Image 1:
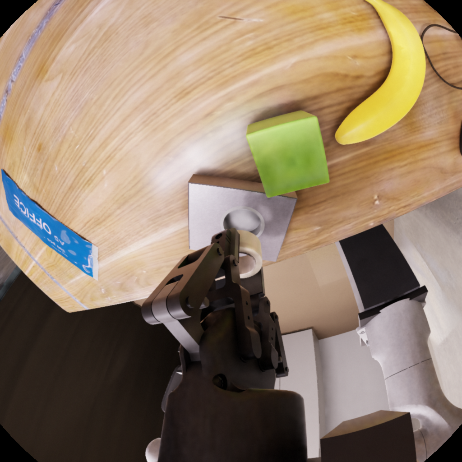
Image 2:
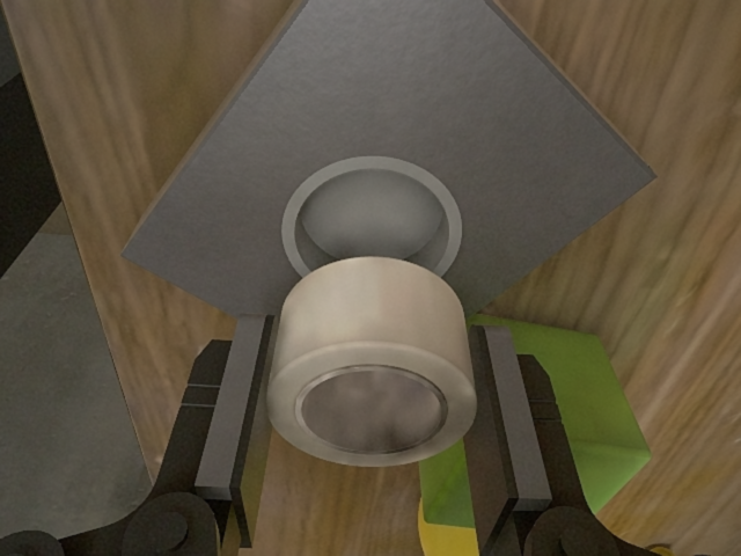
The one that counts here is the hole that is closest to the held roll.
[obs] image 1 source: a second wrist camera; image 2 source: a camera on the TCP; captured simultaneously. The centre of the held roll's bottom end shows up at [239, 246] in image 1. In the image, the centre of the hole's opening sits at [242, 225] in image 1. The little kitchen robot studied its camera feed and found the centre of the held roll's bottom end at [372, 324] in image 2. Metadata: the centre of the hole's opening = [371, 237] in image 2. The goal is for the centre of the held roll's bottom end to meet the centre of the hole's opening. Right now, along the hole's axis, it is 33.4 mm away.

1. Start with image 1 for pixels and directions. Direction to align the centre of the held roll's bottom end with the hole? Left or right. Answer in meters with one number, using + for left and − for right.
-0.0004
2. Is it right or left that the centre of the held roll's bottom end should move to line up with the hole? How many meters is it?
Right, 0.0004 m
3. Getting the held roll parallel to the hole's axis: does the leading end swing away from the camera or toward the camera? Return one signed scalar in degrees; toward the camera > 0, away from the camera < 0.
1
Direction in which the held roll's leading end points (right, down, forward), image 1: [0.05, -0.61, 0.79]
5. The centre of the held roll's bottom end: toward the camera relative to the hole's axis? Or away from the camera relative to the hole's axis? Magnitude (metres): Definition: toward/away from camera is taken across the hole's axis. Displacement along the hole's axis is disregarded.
Away, 0.0005 m
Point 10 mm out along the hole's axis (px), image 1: [241, 230]
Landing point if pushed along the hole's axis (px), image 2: [371, 235]
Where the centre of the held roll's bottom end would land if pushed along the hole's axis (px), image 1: [241, 225]
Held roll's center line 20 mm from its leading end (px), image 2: [371, 401]
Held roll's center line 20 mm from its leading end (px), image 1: [239, 261]
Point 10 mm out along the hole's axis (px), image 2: [372, 260]
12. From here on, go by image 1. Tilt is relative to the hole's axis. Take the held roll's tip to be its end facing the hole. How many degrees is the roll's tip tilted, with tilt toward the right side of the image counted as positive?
-3°
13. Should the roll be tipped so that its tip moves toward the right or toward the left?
Its tip should move toward the right.
